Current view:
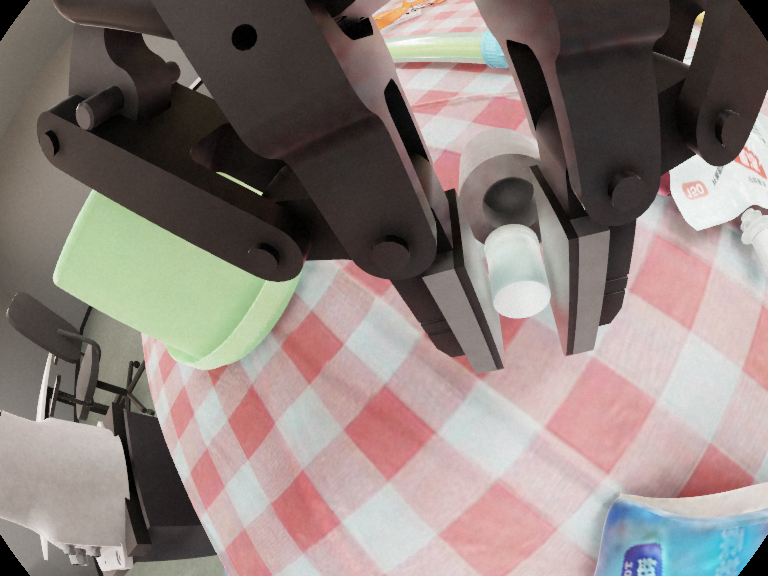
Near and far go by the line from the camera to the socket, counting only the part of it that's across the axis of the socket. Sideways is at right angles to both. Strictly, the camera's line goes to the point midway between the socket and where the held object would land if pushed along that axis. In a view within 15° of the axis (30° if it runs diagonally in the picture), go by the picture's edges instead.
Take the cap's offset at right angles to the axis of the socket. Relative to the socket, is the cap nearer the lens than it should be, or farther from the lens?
Farther

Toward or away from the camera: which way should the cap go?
Toward the camera

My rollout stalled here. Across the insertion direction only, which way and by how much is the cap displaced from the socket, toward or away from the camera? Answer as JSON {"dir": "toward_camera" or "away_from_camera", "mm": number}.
{"dir": "away_from_camera", "mm": 9.4}

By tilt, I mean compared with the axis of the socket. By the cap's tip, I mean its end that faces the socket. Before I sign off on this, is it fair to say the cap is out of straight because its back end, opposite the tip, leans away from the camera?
Yes

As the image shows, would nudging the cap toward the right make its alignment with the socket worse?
No
